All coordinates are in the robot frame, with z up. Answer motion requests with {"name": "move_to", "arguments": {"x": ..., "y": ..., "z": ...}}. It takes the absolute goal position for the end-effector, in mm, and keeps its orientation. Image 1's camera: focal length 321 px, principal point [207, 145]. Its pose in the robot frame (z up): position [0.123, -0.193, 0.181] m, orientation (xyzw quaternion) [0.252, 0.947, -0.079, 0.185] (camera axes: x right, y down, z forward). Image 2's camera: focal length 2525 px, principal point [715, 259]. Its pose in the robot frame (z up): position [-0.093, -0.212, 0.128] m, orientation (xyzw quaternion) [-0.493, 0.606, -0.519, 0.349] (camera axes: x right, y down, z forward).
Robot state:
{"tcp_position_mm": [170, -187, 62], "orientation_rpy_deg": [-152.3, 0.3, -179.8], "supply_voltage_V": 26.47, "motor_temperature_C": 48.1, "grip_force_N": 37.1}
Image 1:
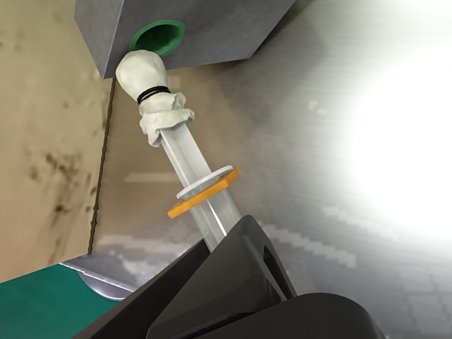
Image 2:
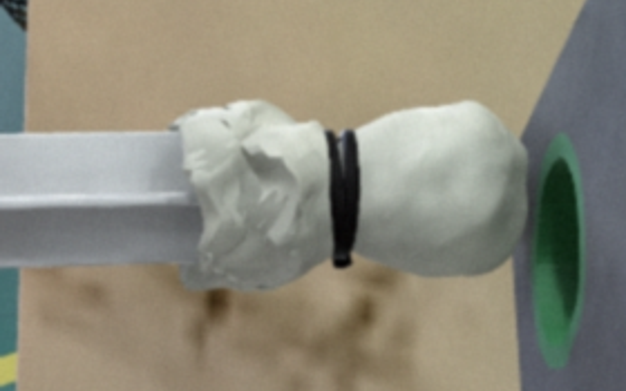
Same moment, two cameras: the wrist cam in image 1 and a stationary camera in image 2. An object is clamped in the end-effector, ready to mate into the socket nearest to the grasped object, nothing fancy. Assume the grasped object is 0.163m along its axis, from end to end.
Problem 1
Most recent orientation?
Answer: [-152.3, 0.3, -179.8]
